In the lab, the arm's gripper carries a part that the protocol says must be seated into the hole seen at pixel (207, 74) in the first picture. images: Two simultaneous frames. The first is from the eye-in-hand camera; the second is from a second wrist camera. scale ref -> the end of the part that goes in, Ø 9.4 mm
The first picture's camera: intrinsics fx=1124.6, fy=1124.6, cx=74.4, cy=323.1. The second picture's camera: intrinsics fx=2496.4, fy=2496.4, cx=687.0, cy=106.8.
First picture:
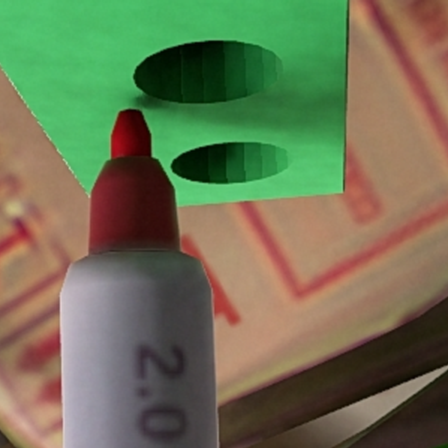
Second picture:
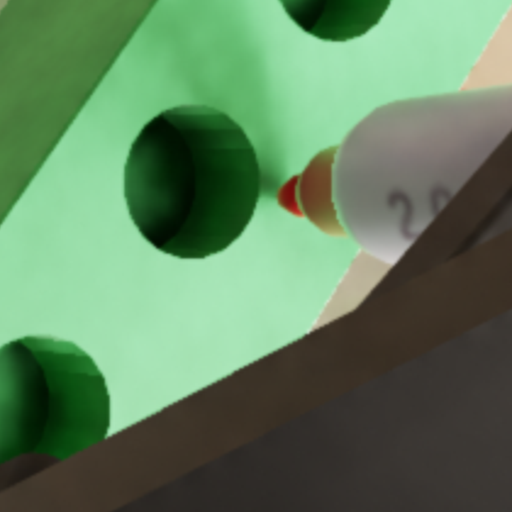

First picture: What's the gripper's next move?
Swing the part's back end 5 degrees toward the viewer, pivoting on its leading end. Shift the part 8.2 mm to the right and 5.7 mm toward the viewer. Then guide it straight in.
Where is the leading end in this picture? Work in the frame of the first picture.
[129, 108]
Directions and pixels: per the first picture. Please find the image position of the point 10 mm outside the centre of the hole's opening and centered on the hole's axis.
[211, 167]
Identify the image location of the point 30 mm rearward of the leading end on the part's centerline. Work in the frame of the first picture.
[139, 388]
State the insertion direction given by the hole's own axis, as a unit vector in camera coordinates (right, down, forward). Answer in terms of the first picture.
[-0.01, -0.98, 0.21]
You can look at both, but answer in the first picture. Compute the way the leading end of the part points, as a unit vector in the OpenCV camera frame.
[-0.03, -0.99, 0.12]
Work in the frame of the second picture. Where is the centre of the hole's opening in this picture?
[193, 181]
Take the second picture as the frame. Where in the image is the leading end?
[284, 197]
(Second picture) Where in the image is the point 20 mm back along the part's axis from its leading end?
[409, 183]
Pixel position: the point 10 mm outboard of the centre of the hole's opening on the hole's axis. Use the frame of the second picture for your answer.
[247, 181]
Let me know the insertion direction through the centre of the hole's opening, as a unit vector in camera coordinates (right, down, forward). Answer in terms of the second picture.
[-0.66, 0.02, 0.75]
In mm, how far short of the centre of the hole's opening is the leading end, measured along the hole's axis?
0.9 mm
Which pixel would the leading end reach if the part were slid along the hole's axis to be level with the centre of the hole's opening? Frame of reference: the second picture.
[279, 197]
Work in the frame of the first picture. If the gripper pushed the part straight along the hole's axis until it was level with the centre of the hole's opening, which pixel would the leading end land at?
[129, 100]
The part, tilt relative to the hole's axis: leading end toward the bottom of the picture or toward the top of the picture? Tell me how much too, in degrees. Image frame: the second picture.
Down, 4 degrees
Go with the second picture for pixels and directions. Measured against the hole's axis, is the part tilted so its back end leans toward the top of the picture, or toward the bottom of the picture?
Up
